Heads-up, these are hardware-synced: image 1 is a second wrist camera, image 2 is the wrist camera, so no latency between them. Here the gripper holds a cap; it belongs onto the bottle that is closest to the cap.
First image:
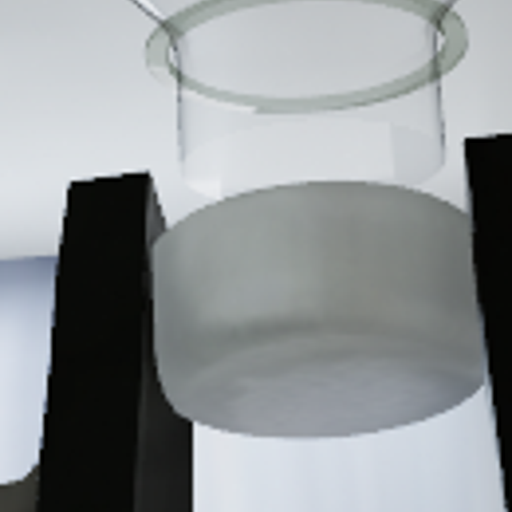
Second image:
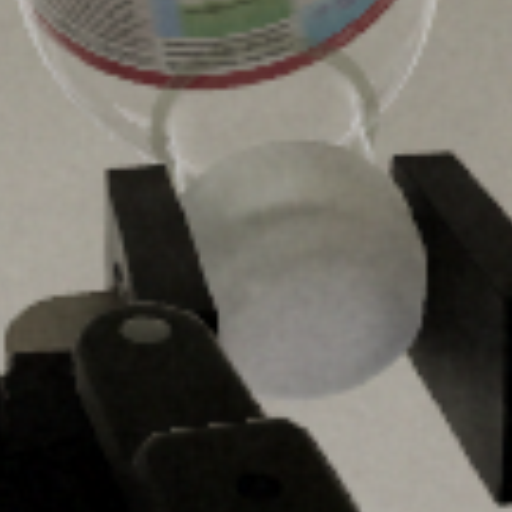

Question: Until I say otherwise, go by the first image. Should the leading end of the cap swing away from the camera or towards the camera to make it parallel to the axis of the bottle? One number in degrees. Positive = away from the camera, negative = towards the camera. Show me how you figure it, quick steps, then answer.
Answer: If it were straight, the cap would be seen about 74° from end-on
It's seen about 65° from end-on
Its tail end leans 74 - 65 = 9° towards the camera, so its leading end points away from the camera
So: -9
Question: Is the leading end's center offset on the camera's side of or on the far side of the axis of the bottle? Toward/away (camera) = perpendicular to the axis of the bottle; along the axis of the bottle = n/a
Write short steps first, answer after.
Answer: The first image: leading end at x=316, y=255, bottle at x=313, y=166
The second image: leading end at x=283, y=243, bottle at x=277, y=185
Let g be the gap along the axis, d the offset away from the first image's camera, and s the offset to the right in the first image
s ≈ -0.2 mm
In the first image it looks 7.4 mm out along the axis: 0.94 g + 0.33 d = 7.4
In the second image it looks 6.4 mm out along the axis: 0.7 g + 0.67 d + 0.23 s = 6.4
Solving: g = 7.1 mm, d = 2.2 mm
So: far side
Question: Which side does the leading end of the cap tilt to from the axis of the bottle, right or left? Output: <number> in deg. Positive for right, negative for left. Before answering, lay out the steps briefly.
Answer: Leading end at x=316, y=255
10 mm back along its center line: x=324, y=369
If it were straight, that would be at x=323, y=374
The difference has a component of 1.4 px right
At about 12.37 px/mm, that's 1.4 / 12.37 = 0.1 mm
Its tail end leans asin(0.1 / 10) = 1° that way, so its leading end points left
So: -1
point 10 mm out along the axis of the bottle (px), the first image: x=320, y=282
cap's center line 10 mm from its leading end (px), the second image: x=302, y=300
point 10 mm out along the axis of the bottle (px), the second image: x=292, y=247
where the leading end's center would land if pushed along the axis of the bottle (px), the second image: x=273, y=199
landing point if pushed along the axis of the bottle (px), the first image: x=311, y=175
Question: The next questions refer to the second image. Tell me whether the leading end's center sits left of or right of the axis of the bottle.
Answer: left
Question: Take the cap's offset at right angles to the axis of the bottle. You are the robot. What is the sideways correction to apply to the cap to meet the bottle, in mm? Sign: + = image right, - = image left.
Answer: +0.9 mm
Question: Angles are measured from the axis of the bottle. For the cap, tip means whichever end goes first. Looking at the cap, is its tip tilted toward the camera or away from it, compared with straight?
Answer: away
